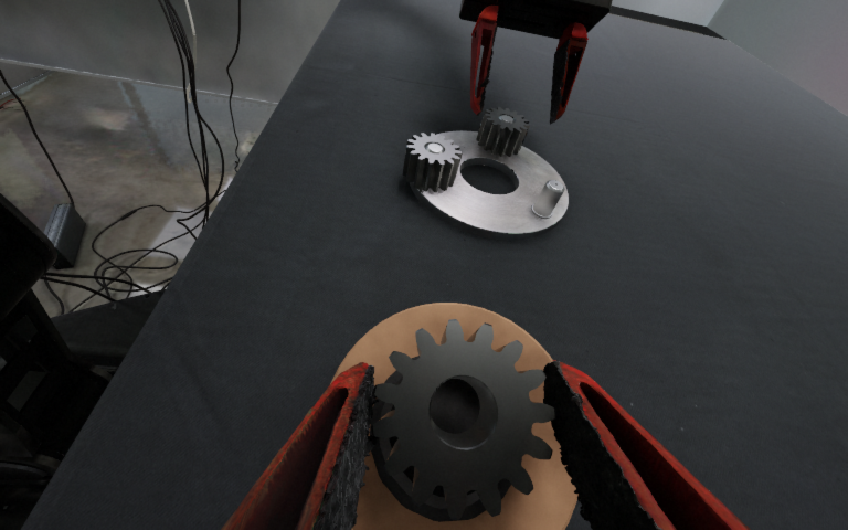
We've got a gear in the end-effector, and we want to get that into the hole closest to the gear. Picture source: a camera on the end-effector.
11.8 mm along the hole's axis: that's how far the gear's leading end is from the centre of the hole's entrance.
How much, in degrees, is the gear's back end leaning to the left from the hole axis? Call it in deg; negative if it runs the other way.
-7.0
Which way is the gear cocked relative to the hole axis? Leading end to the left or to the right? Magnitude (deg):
left, 7.0°
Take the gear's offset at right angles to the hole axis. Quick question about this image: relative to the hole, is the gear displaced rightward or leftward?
It's displaced rightward.
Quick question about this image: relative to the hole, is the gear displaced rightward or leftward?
It's displaced rightward.
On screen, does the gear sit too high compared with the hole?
Yes
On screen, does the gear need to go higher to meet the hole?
No
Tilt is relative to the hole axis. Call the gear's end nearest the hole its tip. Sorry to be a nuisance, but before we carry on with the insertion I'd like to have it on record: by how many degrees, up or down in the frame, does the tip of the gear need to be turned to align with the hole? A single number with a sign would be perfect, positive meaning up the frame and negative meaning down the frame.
-4.0°
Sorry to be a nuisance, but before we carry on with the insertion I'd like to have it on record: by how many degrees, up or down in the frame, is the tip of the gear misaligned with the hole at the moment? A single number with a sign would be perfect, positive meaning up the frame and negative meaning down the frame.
+4.0°
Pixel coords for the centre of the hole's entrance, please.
[444, 428]
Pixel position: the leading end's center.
[454, 405]
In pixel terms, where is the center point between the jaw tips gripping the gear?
[457, 378]
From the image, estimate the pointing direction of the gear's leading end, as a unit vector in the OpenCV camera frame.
[0.00, 0.32, 0.95]
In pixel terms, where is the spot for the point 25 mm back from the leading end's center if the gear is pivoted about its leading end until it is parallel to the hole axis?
[449, 403]
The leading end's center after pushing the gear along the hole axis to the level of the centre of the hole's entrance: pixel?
[455, 405]
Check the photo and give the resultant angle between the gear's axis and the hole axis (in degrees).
8.1°
